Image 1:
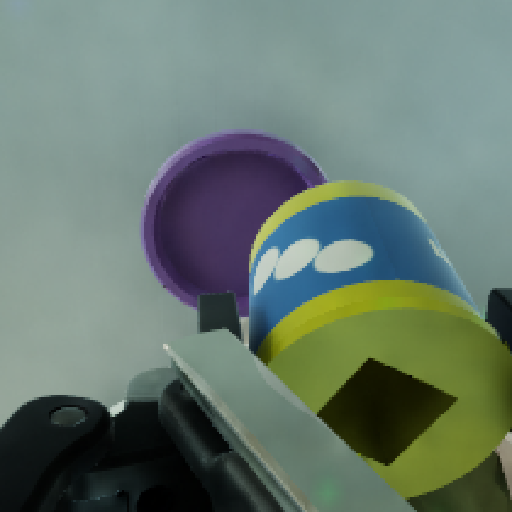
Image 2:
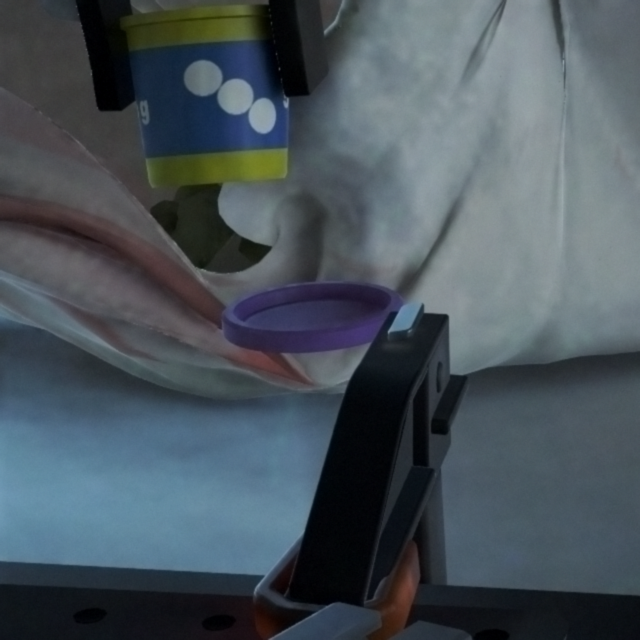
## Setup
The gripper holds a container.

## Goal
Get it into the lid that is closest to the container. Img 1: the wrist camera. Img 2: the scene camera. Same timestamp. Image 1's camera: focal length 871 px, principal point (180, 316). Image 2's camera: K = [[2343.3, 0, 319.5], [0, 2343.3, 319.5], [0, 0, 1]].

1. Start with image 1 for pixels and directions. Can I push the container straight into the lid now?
No. Swing the container's rear end 2.1 deg left and 12.8 deg to the near side, pivoting on its leading end. Move the container 22.4 mm left and 5.7 mm to the far side. Then guide it straight in.
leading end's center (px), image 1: (338, 255)
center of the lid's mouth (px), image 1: (238, 231)
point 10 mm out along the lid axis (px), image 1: (238, 245)
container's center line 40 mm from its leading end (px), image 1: (371, 381)
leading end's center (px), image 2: (218, 182)
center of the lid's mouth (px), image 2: (312, 305)
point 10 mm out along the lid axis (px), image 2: (309, 271)
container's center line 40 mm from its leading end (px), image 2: (207, 37)
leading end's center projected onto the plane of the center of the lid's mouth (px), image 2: (230, 313)
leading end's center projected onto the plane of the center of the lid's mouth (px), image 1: (323, 199)
